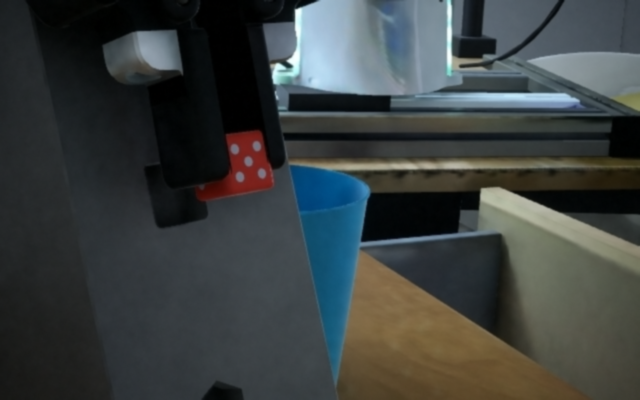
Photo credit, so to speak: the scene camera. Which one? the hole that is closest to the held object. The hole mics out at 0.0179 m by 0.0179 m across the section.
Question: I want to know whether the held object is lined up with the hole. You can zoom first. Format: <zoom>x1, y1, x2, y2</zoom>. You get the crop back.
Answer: <zoom>110, 90, 270, 250</zoom>
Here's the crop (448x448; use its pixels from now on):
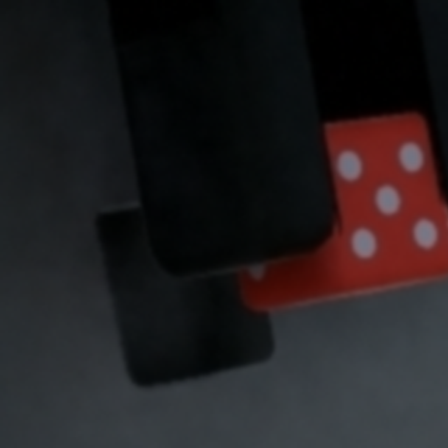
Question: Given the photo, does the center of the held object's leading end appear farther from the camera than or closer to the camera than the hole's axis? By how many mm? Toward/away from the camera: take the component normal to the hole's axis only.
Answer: 0 mm
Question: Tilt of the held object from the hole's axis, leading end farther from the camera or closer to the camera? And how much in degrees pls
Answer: farther, 2°
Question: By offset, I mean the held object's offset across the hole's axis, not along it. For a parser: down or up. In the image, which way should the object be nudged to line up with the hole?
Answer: down
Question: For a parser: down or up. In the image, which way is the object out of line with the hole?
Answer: up
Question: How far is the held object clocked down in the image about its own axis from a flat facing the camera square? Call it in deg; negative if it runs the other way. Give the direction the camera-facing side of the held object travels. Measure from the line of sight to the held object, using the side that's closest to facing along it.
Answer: -4
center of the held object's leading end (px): [290, 223]
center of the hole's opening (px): [187, 285]
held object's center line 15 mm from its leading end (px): [386, 200]
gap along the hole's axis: 19 mm
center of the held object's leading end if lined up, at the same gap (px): [300, 257]
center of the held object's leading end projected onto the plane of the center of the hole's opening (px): [178, 253]
